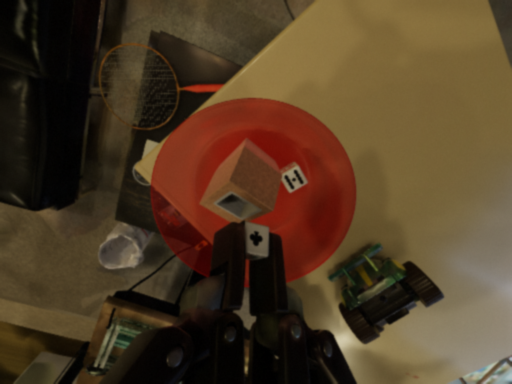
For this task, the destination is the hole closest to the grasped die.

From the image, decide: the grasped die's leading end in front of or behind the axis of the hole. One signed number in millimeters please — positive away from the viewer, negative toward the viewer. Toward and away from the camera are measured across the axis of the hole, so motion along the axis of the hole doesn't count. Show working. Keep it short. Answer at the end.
Leading end at (249, 226), hole at (236, 206)
Gap along the axis ≈ 7.8 mm
Pushed straight in, it lands at (253, 214)
Its miss has a component of 2.1 px away from the viewer
Scale that way ≈ 0.9 px/mm
Offset = 2.1 / 0.9 = 2.3 mm
Answer: 2.3
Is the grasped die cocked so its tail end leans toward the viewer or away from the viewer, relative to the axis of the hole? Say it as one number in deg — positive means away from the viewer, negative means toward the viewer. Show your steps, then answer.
If it were straight, the grasped die would be seen about 64° from end-on
It's seen about 72° from end-on
Its tail end leans 72 - 64 = 8° away from the viewer, so its leading end points toward the viewer
Answer: 8
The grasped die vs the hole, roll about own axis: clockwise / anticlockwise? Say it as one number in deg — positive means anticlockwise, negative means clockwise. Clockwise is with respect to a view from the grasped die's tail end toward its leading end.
6
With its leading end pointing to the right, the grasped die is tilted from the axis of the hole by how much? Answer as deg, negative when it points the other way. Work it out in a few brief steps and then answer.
Leading end at (249, 226)
10 mm back along its center line: (247, 245)
If it were straight, that would be at (244, 243)
The difference has a component of 4.1 px to the right
At about 1.94 px/mm, that's 4.1 / 1.94 = 2.1 mm
Its tail end leans asin(2.1 / 10) = 12° that way, so its leading end points to the left
Answer: -12
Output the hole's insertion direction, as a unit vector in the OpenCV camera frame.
[0.25, -0.77, 0.58]
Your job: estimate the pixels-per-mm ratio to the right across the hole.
1.8
